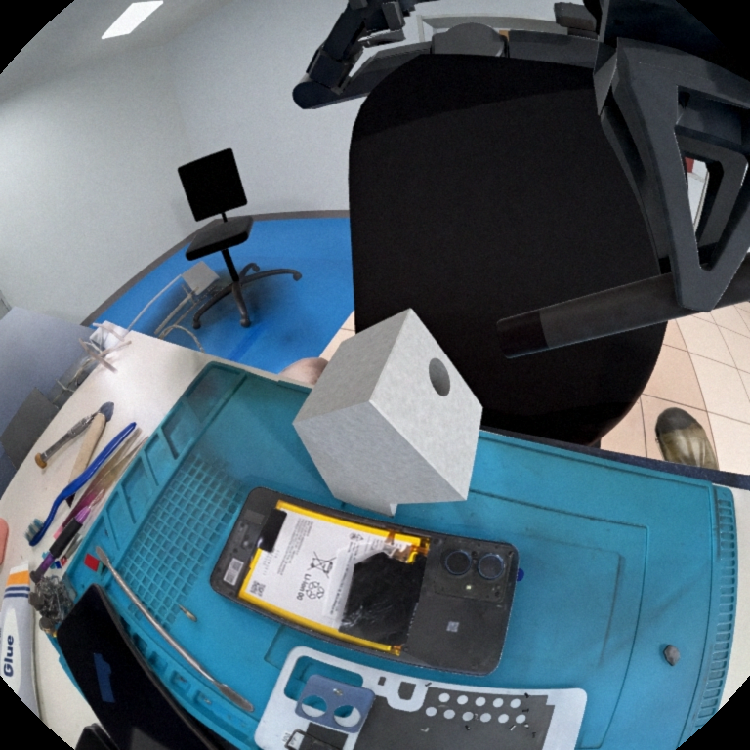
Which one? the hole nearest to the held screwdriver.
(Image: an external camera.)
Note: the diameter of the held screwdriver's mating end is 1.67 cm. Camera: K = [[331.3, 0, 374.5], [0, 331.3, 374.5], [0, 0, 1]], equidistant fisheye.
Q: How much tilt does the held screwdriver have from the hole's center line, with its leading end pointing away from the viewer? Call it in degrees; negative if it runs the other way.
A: -1

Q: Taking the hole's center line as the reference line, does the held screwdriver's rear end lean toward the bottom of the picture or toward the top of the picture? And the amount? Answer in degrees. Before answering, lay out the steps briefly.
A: Leading end at x=502, y=339
50 mm back along its center line: x=616, y=310
If it were straight, that would be at x=614, y=300
The difference has a component of 9.8 px toward the bottom of the picture
At about 2.64 px/mm, that's 9.8 / 2.64 = 3.7 mm
Its rear end leans asin(3.7 / 50) = 4° that way, so its leading end points toward the top of the picture
Answer: down, 4°

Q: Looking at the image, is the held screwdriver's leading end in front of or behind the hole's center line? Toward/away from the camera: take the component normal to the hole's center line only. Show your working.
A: Leading end at x=502, y=339, hole at x=439, y=377
Gap along the axis ≈ 29.9 mm
Pushed straight in, it lands at x=444, y=359
Its miss has a component of 9.4 px away from the viewer
Scale that way ≈ 1.03 px/mm
Offset = 9.4 / 1.03 = 9.1 mm
Answer: behind
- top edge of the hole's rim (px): x=433, y=358
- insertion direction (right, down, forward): [-0.73, 0.26, 0.63]
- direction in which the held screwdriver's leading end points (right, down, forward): [-0.76, 0.19, 0.62]
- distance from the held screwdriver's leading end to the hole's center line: 11.3 mm
